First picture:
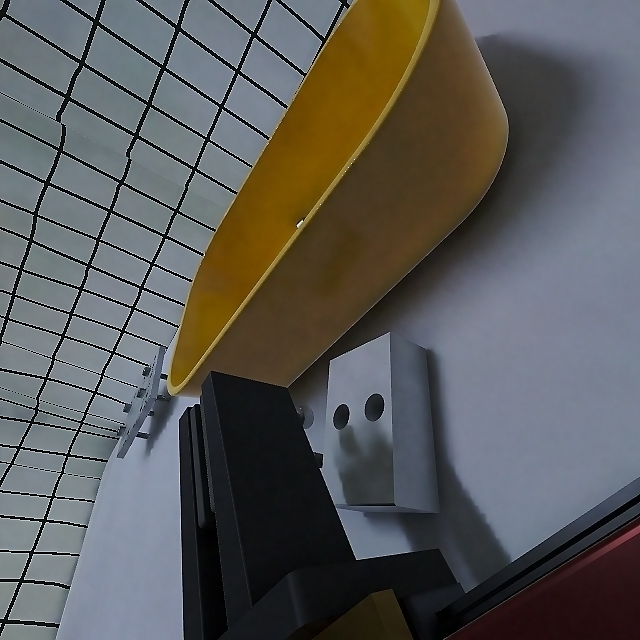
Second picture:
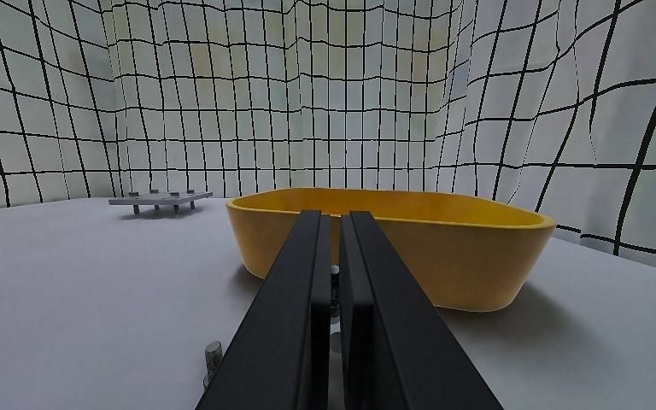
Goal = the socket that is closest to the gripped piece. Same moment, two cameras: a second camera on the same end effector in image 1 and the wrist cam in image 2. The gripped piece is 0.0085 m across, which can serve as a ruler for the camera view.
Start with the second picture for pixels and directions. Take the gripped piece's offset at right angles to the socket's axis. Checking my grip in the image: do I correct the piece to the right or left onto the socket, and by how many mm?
Right, 3 mm
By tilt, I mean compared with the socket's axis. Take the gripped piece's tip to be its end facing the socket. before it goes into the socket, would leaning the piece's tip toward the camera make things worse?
no
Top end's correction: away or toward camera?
away
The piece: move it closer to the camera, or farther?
Farther
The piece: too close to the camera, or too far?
Too close
